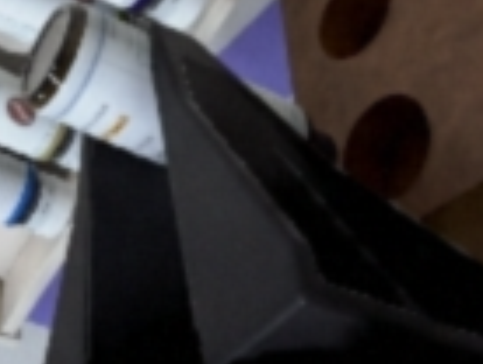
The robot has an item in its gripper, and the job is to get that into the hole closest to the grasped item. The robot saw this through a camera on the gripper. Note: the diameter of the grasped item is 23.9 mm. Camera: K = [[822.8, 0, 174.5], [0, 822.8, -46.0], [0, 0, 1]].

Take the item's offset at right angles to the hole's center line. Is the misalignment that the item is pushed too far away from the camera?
Yes
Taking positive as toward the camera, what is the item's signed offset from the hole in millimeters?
-3.1 mm
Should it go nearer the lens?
Yes
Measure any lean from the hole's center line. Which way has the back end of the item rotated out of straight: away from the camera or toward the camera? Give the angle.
Away from the camera, 3°
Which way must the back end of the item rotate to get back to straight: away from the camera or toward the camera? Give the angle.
Toward the camera, 3°
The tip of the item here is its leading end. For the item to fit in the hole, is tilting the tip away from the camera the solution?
Yes
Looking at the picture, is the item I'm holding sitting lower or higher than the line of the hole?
lower
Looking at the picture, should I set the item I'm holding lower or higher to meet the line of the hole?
higher
